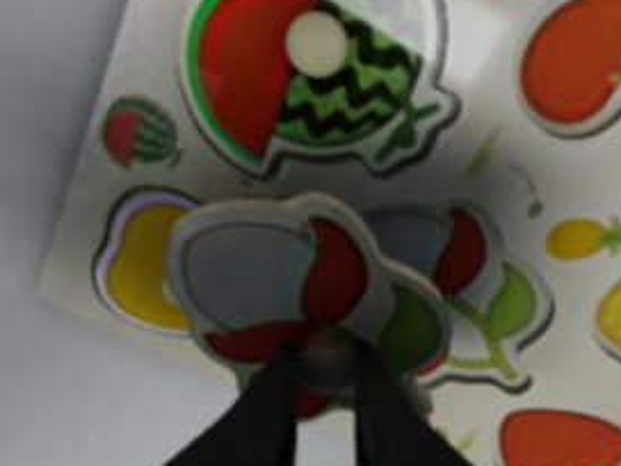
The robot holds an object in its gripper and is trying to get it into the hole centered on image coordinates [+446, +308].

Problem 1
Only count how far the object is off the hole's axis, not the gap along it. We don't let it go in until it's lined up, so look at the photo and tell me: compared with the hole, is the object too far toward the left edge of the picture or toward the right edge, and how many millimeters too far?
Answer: Toward the left edge, 31.7 mm

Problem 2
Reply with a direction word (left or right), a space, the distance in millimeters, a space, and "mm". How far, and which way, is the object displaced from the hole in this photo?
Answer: left 31.7 mm

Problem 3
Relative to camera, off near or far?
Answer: Near

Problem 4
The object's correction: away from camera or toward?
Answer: Away from the camera.

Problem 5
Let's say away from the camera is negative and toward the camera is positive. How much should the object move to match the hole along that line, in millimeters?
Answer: -18.7 mm

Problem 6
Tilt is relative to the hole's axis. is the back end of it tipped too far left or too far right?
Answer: right

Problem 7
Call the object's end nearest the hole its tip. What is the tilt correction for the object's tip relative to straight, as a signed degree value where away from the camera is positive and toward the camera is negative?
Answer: +5.9°

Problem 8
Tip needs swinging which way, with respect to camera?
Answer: Away from the camera.

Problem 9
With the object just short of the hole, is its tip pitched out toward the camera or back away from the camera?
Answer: Out toward the camera
